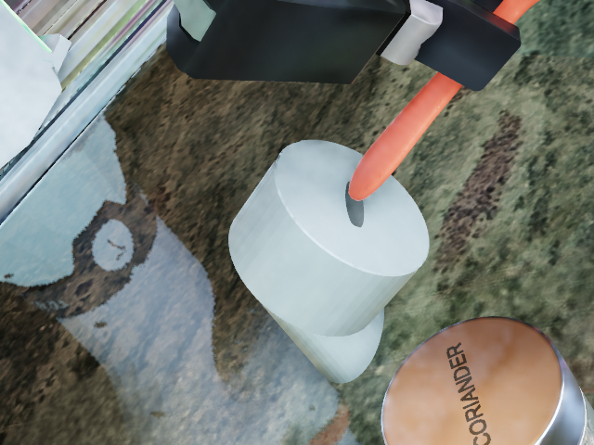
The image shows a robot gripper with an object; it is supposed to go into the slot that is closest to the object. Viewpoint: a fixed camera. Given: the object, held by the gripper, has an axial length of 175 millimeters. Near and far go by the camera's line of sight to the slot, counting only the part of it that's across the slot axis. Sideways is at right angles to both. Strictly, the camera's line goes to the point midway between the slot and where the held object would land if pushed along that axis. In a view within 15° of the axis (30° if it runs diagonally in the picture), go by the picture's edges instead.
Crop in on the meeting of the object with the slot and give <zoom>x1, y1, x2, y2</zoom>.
<zoom>280, 50, 480, 250</zoom>
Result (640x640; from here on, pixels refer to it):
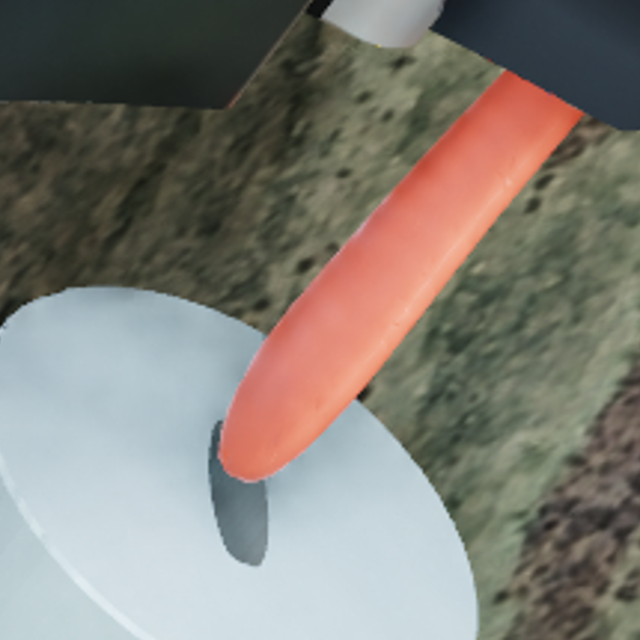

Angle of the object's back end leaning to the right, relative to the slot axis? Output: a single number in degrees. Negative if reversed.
3

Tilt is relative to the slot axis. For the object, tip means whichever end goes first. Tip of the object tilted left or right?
Left

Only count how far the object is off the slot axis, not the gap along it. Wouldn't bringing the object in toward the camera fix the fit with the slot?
No

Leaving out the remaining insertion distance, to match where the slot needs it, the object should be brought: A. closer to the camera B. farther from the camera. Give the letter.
B

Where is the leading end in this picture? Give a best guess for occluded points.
[224, 460]

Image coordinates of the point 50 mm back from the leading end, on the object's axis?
[504, 139]

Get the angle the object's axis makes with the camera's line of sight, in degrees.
57 degrees

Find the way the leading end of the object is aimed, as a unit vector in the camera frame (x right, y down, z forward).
[-0.52, 0.62, 0.59]

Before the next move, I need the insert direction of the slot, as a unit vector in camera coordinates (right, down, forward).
[-0.48, 0.64, 0.59]

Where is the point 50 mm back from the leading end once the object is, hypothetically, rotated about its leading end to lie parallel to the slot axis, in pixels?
[485, 127]

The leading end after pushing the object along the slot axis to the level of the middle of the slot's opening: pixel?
[204, 486]

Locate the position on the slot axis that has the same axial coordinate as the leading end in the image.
[258, 466]
